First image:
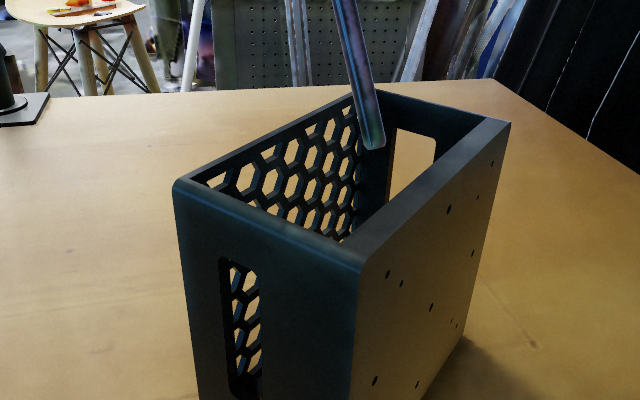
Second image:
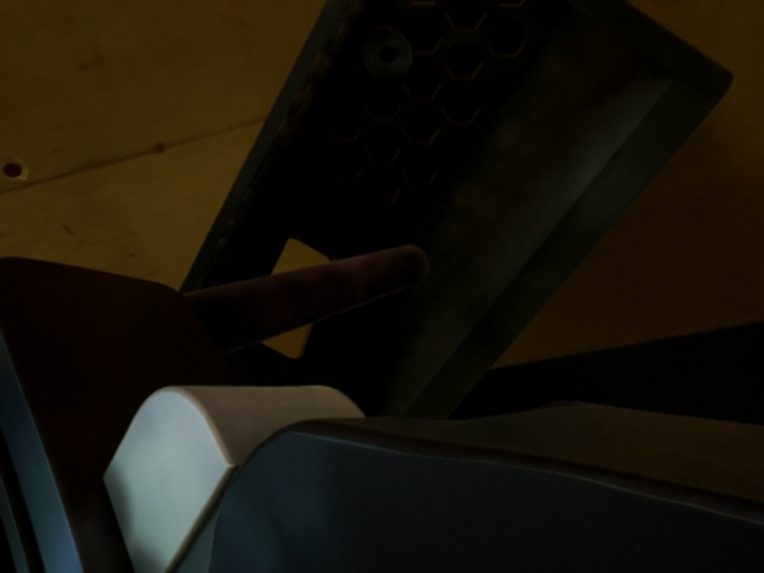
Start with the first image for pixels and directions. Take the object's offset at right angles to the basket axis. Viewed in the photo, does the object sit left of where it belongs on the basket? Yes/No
No
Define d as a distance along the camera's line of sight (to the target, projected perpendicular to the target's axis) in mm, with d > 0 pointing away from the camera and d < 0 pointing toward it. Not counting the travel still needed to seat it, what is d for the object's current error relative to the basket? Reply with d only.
-7.1
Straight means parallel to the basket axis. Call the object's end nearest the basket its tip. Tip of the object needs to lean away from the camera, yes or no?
Yes
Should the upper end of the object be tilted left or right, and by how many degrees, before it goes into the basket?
Right, 17.0 degrees
